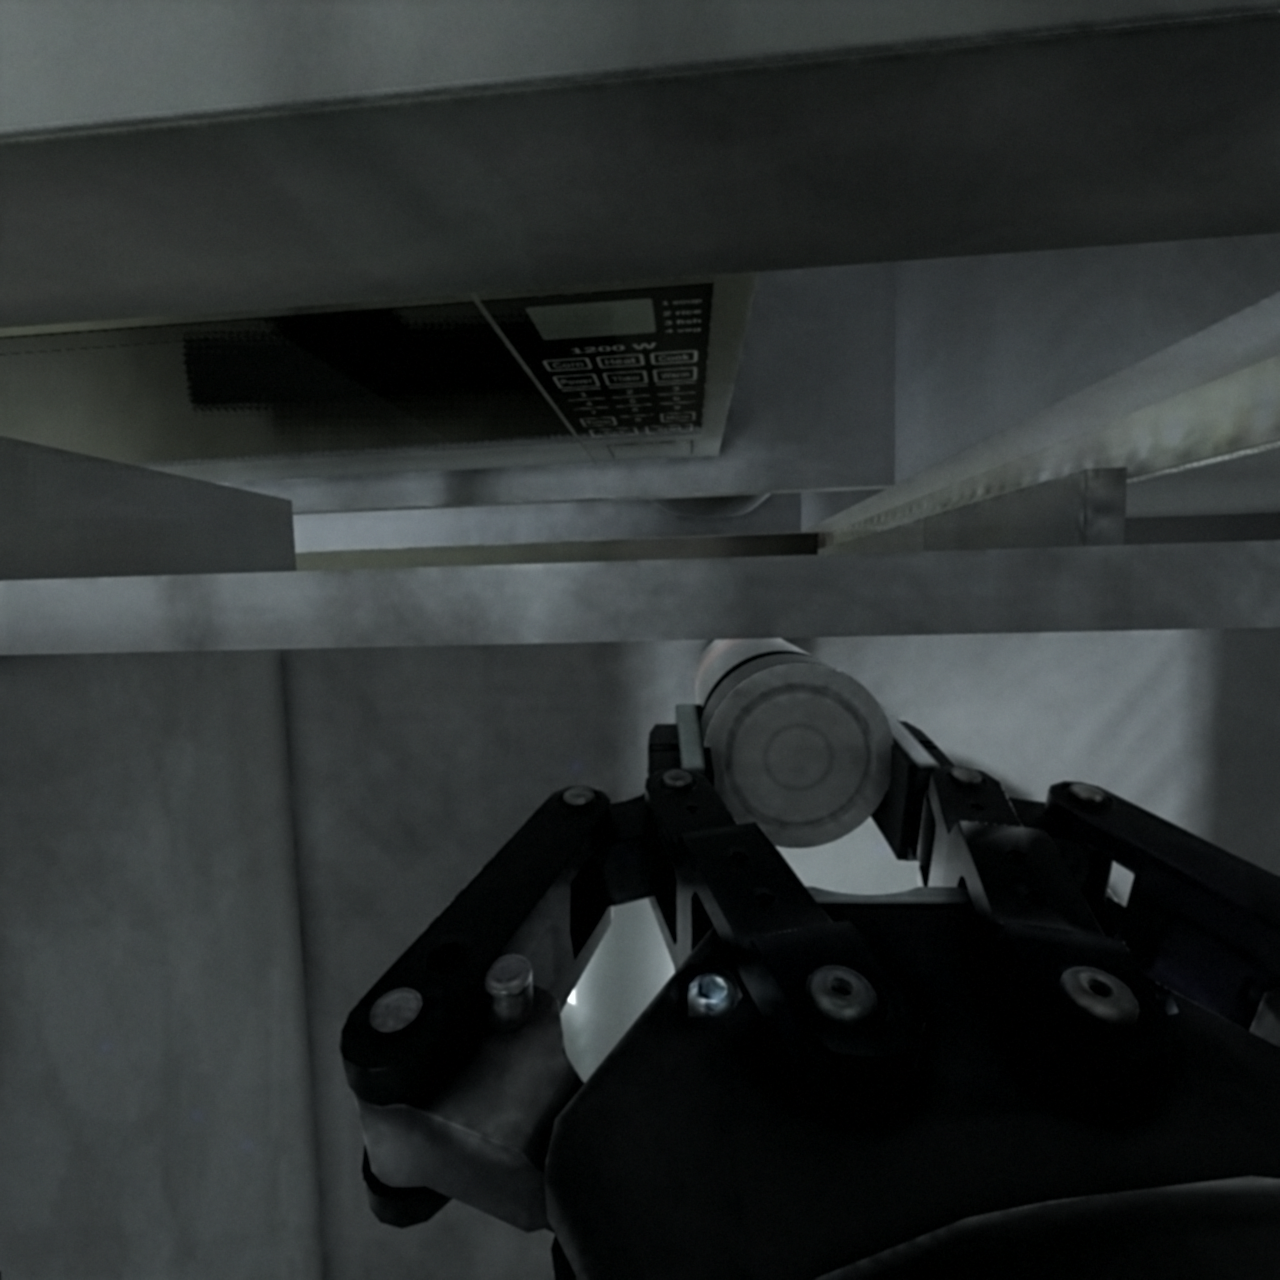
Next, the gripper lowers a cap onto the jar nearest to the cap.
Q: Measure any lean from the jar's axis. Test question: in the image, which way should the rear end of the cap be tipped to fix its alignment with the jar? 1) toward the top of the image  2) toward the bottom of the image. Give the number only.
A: 1

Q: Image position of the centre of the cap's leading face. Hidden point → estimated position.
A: x=786, y=740

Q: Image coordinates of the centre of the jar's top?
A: x=781, y=732

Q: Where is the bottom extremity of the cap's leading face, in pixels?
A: x=783, y=824

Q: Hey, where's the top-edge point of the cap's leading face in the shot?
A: x=788, y=653

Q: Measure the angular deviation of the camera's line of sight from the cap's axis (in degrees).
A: 20°

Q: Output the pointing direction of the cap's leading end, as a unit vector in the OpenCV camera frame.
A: [0.02, -0.13, 0.99]

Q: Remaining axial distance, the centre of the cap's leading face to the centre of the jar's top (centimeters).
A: Unclear from nearly end-on: roughly 0.40 to 2.10 cm. A side view would settle it.

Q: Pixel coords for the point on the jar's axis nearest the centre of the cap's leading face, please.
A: x=786, y=741

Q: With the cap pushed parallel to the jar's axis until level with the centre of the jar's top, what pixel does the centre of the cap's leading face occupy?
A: x=780, y=732
